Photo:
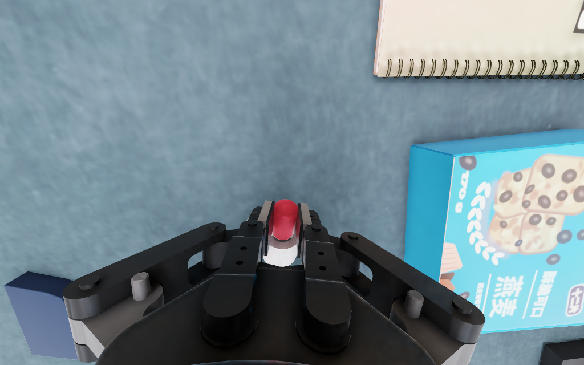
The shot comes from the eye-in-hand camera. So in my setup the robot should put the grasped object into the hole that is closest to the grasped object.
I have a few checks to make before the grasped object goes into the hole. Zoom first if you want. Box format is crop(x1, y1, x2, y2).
crop(220, 190, 320, 290)
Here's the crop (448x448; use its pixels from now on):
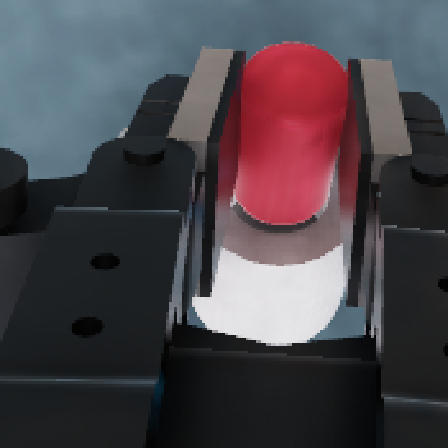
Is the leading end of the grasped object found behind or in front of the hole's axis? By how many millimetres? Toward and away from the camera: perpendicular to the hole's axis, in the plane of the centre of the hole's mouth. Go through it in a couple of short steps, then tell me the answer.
Leading end at (280, 185), hole at (277, 188)
Gap along the axis ≈ 1.1 mm
Pushed straight in, it lands at (279, 188)
Its miss has a component of 0.5 px toward the viewer
Scale that way ≈ 4.74 px/mm
Offset = 0.5 / 4.74 = 0.1 mm
Answer: 0.1 mm in front
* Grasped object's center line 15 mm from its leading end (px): (288, 133)
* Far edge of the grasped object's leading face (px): (285, 145)
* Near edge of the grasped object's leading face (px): (274, 228)
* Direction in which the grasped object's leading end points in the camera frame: [-0.12, 0.73, 0.68]
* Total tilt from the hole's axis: 0 deg
